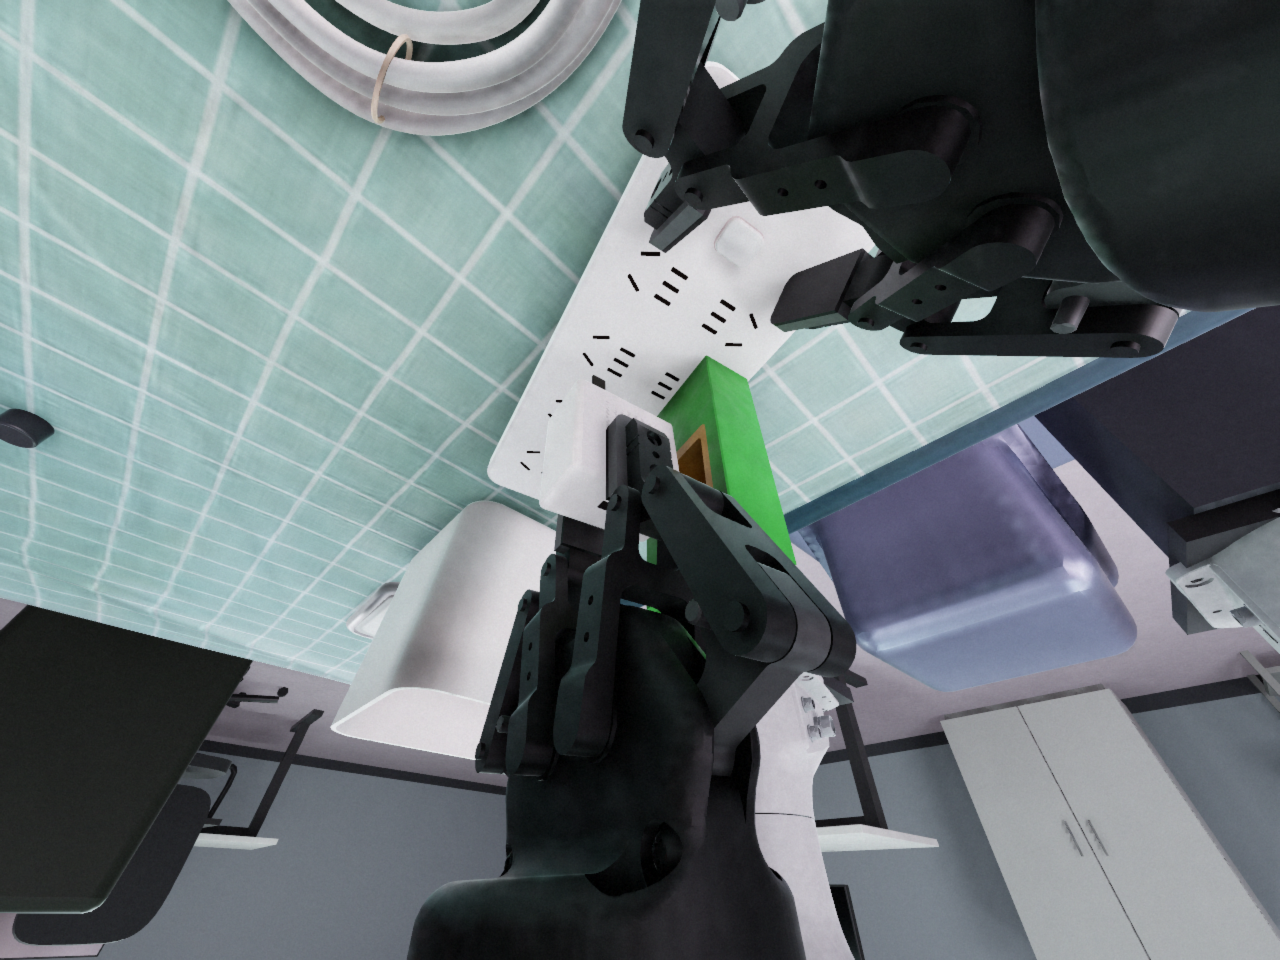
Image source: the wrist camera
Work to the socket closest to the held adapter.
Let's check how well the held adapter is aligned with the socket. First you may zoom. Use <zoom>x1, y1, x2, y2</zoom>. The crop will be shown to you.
<zoom>510, 400, 770, 660</zoom>
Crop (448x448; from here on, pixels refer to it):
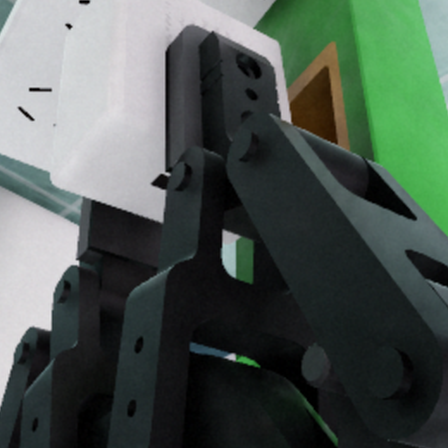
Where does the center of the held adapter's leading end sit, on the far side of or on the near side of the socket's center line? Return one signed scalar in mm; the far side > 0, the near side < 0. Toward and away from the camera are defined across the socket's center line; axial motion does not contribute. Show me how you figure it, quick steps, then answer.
Leading end at [257, 141], socket at [297, 173]
Gap along the axis ≈ 4.4 mm
Pushed straight in, it lands at [272, 147]
Its miss has a component of 33.3 px to the far side
Scale that way ≈ 1.87 px/mm
Offset = 33.3 / 1.87 = 17.8 mm
Final answer: +17.8
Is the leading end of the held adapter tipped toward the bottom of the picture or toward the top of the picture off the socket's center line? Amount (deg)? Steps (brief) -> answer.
Leading end at [257, 141]
30 mm back along its center line: [153, 96]
If it were straight, that would be at [149, 94]
The difference has a component of 0.9 px toward the bottom of the picture
At about 4.35 px/mm, that's 0.9 / 4.35 = 0.2 mm
Its back end leans asin(0.2 / 30) = 0° that way
Final answer: 0 degrees
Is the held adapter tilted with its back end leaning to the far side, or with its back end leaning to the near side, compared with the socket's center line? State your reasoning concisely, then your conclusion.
If it were straight, the held adapter would be seen about 66° from end-on
It's seen about 59° from end-on
Its back end leans 66 - 59 = 7° to the near side, so its leading end points to the far side
Final answer: near side
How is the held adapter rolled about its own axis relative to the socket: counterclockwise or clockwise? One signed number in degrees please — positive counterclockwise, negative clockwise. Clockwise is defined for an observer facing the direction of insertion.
0
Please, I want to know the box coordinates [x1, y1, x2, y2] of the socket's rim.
[260, 62, 347, 295]
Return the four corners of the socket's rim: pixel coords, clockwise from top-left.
[328, 62], [347, 226], [264, 295], [260, 134]
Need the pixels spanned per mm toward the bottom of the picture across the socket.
4.4
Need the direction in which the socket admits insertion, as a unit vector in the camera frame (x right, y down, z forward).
[0.86, 0.37, 0.37]
